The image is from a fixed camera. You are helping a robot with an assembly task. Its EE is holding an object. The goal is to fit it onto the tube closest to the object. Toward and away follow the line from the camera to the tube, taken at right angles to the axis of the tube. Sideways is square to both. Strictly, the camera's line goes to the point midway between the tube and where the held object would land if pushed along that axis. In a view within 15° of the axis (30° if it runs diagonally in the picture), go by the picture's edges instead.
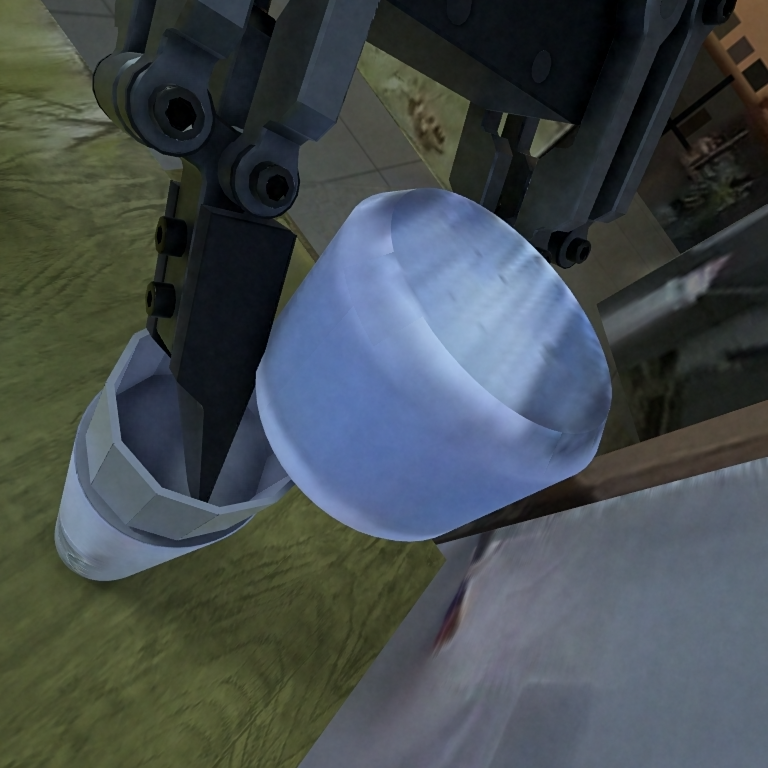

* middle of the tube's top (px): (227, 404)
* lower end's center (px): (378, 410)
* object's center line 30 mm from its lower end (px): (487, 320)
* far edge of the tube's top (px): (298, 355)
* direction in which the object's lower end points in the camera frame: [-0.56, 0.50, 0.66]
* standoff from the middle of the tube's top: 24.4 mm
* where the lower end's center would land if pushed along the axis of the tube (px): (319, 447)
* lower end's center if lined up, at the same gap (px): (274, 354)

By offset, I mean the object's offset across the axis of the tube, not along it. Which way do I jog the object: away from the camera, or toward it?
toward

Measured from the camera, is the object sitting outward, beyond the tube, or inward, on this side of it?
Outward

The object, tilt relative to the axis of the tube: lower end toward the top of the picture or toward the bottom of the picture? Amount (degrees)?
down, 4.5°

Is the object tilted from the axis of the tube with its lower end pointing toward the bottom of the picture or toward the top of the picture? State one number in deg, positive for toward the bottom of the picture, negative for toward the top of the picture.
4.5

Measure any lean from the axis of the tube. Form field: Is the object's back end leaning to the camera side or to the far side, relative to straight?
The back end leans 5.3° to the far side.

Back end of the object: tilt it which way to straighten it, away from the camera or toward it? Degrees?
Toward the camera, 5.3°

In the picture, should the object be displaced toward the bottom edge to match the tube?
No

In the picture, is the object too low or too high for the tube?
It's too low in the picture.
